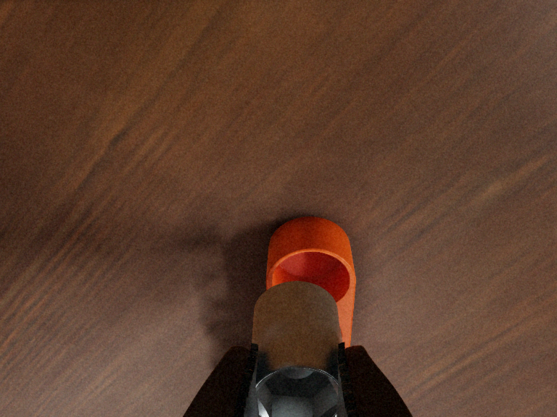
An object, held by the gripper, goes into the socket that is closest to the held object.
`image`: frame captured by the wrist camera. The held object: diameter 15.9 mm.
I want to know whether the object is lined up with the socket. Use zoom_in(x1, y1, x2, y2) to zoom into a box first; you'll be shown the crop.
zoom_in(150, 137, 430, 417)
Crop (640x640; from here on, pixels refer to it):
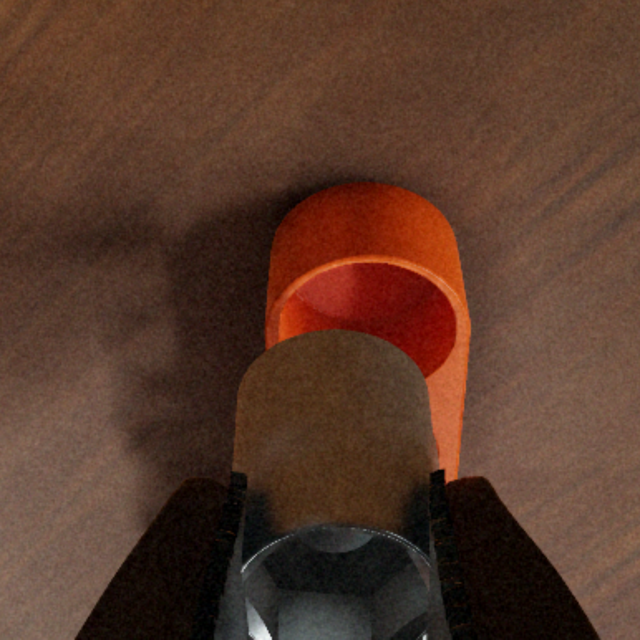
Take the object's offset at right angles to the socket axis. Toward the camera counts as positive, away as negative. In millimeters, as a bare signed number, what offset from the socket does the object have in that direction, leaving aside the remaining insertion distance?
3.0
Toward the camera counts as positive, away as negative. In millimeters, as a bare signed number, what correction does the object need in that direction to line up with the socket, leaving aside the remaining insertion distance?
-3.0
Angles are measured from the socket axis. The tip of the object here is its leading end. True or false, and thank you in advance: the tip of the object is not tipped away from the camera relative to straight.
False
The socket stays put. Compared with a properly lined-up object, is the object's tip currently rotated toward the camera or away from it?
The tip is rotated 3° away from the camera.
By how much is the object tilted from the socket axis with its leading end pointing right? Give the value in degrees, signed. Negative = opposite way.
-1
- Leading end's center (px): [332, 399]
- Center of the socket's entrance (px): [367, 331]
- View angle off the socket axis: 42 deg
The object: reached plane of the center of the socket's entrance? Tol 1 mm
No
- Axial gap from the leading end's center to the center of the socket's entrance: 11.5 mm
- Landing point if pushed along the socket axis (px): [331, 307]
